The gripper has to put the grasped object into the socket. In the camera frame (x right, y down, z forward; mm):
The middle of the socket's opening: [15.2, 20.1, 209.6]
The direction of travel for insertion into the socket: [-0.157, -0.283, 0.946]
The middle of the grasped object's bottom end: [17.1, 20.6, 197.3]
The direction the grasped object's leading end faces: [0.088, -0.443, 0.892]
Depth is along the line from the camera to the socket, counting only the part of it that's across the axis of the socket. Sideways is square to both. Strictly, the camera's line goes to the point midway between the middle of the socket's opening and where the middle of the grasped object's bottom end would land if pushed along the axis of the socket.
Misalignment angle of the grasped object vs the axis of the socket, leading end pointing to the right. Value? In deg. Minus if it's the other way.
17.1

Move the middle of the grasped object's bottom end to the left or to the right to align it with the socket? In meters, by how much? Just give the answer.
0.0016 m left

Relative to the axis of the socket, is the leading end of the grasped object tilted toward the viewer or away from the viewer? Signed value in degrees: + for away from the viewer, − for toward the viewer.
-1.4

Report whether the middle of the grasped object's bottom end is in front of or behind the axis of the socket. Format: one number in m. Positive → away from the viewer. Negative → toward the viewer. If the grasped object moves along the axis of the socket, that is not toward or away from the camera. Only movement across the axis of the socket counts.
-0.0025
